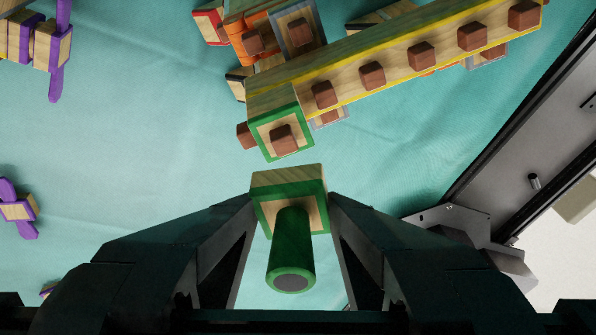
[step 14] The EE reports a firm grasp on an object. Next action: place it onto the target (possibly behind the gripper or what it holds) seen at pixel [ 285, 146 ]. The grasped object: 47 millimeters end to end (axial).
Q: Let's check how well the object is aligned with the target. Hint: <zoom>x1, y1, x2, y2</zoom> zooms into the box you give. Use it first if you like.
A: <zoom>210, 110, 390, 290</zoom>
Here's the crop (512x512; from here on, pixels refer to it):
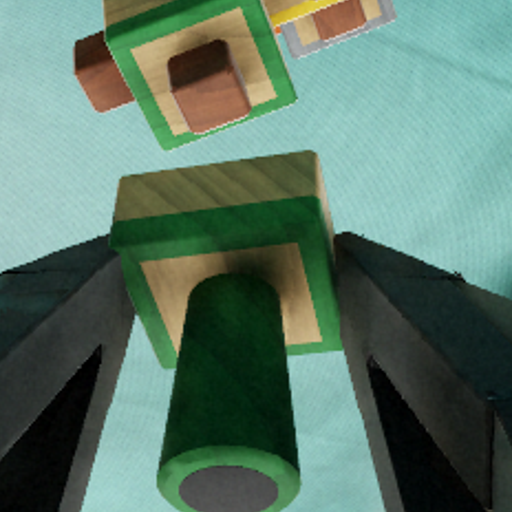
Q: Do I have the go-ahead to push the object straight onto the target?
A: No. Tilt the object's tail end 10 degrees right and 4 degrees closer to the camera, pivoting on its leading end. Roll it 8 degrees counterclockwise, as seen from its tail end. Move the object 2.8 mm farther from the camera. Then push it straight on.
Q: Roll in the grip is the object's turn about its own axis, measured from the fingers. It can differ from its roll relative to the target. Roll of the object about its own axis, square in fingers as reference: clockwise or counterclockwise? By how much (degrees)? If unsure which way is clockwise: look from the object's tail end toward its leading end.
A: counterclockwise, 12 degrees
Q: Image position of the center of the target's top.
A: (212, 104)
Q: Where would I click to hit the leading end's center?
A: (236, 227)
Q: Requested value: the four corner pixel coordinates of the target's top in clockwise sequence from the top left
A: (170, 91), (231, 67), (253, 117), (194, 139)
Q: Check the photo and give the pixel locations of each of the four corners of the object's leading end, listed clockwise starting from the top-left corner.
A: (116, 172), (317, 144), (344, 278), (167, 299)
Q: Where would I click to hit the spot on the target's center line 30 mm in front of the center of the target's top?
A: (233, 201)
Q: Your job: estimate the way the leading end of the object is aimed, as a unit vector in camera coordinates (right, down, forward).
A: [0.01, -0.68, 0.73]
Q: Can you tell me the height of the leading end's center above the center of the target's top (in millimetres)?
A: 40.0 mm
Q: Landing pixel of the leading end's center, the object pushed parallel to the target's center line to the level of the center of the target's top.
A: (207, 93)
